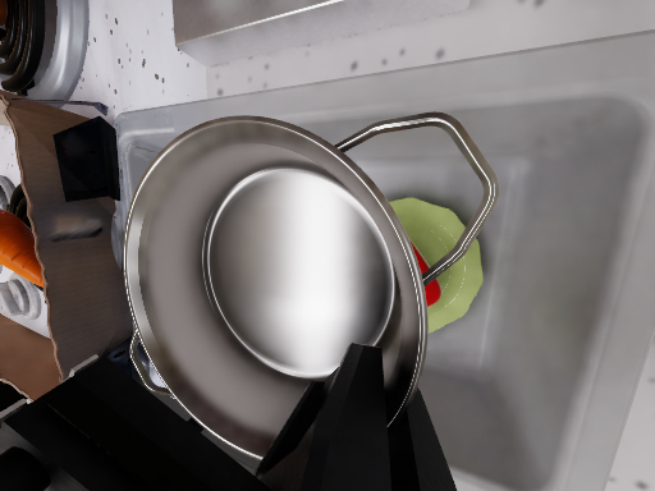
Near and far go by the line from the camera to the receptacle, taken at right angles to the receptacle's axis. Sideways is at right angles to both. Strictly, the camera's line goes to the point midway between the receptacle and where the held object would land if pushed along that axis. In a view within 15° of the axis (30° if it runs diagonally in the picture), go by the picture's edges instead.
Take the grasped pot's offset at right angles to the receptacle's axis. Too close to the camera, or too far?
Too close.
